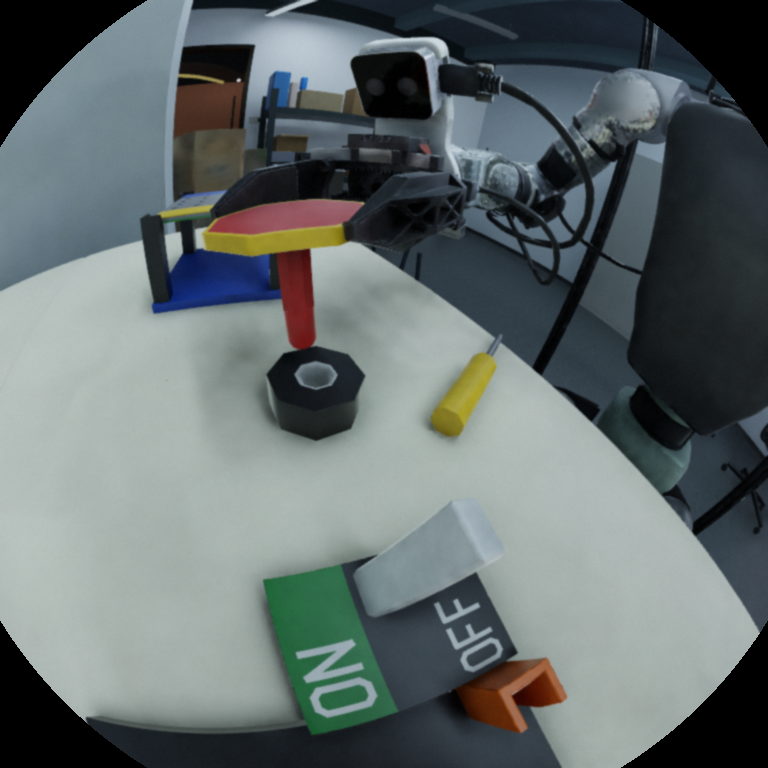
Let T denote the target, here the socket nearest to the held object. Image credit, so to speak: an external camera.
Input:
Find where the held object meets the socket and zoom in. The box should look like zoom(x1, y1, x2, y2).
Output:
zoom(190, 220, 400, 430)
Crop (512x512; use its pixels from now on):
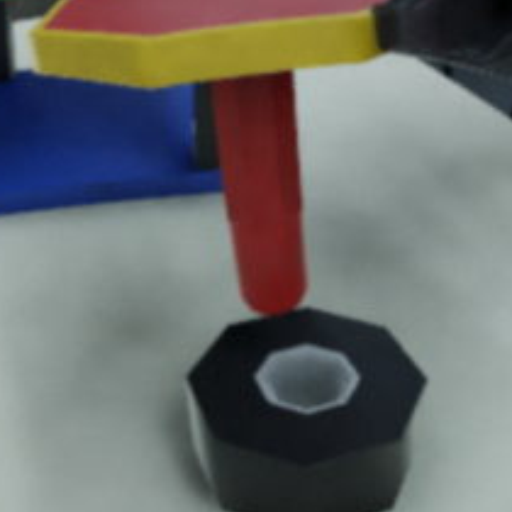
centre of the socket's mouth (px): (306, 377)
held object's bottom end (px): (275, 299)
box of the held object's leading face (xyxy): [244, 282, 306, 318]
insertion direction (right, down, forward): [-0.16, 0.74, 0.65]
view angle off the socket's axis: 50°
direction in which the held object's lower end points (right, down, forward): [-0.05, 0.74, 0.67]
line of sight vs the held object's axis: 56°
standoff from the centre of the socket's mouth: 14.0 mm
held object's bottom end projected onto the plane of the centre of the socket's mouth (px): (275, 357)
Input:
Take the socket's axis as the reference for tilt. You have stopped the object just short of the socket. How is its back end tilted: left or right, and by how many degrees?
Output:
Left, 6°
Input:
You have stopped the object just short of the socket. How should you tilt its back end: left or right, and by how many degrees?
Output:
Right, 6°
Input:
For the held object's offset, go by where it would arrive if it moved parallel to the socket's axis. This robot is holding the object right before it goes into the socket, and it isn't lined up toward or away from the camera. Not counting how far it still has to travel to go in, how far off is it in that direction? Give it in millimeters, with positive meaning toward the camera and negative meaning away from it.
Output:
-6.0 mm
